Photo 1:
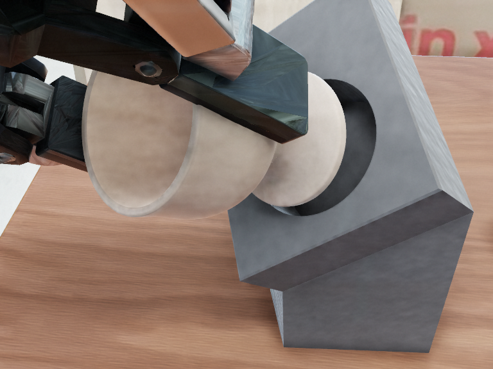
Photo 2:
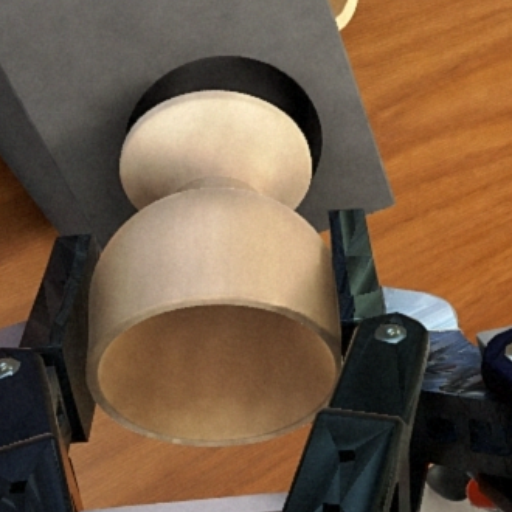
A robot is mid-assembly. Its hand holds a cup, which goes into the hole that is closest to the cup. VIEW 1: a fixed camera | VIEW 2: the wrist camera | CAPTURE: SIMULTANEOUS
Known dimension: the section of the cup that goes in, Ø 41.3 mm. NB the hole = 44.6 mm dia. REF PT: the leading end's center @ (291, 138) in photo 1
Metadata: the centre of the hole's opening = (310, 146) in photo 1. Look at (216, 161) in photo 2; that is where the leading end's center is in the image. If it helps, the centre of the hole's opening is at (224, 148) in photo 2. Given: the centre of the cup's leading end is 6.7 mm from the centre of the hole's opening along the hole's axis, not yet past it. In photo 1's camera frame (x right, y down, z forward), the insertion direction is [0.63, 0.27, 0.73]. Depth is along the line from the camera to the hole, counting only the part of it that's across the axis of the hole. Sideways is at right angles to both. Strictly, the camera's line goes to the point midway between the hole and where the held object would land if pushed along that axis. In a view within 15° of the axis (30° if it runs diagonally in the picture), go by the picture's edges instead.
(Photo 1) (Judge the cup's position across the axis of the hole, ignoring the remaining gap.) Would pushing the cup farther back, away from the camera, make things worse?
Yes
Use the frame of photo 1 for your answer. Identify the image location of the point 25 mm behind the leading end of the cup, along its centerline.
(232, 131)
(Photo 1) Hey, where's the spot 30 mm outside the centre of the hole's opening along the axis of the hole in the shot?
(249, 110)
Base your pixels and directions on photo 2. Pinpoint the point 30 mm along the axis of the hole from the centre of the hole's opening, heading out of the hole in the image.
(239, 218)
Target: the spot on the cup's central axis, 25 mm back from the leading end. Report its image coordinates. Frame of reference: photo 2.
(217, 245)
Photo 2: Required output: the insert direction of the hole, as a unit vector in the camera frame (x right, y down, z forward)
[-0.16, -0.53, 0.83]
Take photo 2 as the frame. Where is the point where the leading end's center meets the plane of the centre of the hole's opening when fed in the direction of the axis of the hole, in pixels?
(213, 147)
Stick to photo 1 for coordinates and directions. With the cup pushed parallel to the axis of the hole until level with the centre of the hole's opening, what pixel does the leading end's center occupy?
(303, 145)
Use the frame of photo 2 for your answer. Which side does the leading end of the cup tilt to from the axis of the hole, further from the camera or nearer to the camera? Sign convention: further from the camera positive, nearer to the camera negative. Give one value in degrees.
-13
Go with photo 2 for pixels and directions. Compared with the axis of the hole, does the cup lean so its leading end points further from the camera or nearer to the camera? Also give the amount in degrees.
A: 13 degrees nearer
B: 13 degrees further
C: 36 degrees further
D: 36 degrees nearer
A
